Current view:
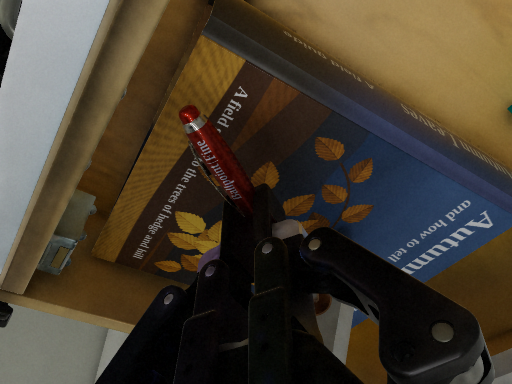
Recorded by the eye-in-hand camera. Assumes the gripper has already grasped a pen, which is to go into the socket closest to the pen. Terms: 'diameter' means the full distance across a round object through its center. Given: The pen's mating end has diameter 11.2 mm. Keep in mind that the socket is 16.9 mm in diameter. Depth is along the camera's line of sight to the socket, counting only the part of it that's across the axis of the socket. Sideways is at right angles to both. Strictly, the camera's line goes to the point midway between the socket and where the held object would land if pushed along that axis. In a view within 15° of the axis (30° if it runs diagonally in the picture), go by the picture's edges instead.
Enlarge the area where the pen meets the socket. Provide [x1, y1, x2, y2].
[250, 250, 350, 350]
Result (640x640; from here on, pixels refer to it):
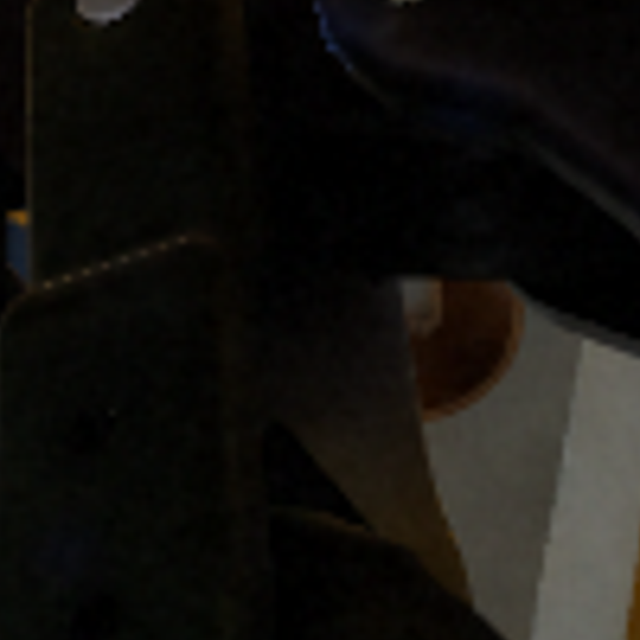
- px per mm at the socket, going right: 10.9
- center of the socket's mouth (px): (423, 324)
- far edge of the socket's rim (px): (379, 257)
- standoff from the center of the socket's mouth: 3.5 mm
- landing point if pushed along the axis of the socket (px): (435, 336)
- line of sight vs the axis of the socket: 33°
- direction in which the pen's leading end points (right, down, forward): [0.46, 0.70, 0.54]
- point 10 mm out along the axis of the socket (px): (388, 271)
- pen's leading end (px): (423, 318)
